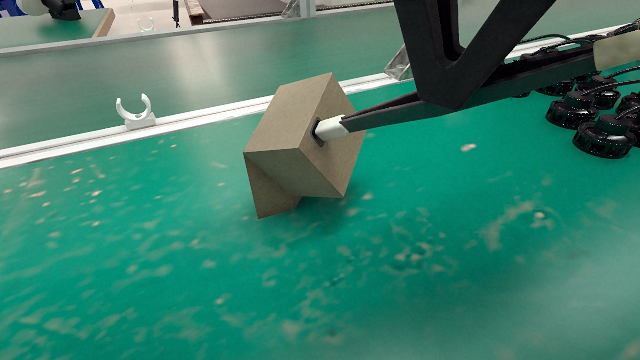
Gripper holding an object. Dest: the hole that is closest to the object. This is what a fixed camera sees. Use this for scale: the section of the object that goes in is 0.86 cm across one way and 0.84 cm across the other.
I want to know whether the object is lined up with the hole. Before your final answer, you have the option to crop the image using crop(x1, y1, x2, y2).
crop(270, 70, 370, 170)
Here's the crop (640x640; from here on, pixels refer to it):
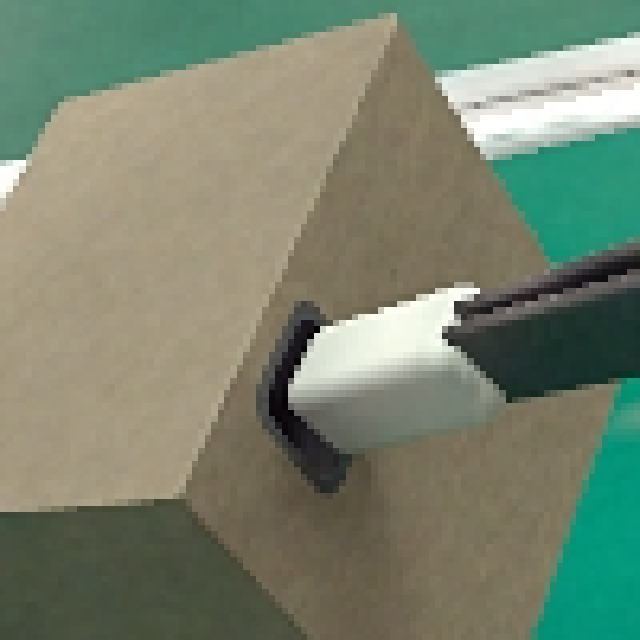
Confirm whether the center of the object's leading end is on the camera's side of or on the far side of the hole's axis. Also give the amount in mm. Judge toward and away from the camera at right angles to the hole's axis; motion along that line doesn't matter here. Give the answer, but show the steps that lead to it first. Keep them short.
Leading end at (327, 395), hole at (317, 398)
Gap along the axis ≈ 0.9 mm
Pushed straight in, it lands at (318, 396)
Its miss has a component of 1.5 px away from the camera
Scale that way ≈ 7.31 px/mm
Offset = 1.5 / 7.31 = 0.2 mm
Final answer: 0.2 mm to the far side
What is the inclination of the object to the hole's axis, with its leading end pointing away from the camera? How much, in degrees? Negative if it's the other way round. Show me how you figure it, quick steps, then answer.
Leading end at (327, 395)
20 mm back along its center line: (499, 348)
If it were straight, that would be at (534, 370)
The difference has a component of 27.0 px towards the camera
At about 6.95 px/mm, that's 27.0 / 6.95 = 3.9 mm
Its back end leans asin(3.9 / 20) = 11° that way, so its leading end points away from the camera
Final answer: 11
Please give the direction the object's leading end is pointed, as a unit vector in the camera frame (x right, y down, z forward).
[-0.64, 0.05, 0.76]
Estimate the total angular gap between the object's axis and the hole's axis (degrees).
13
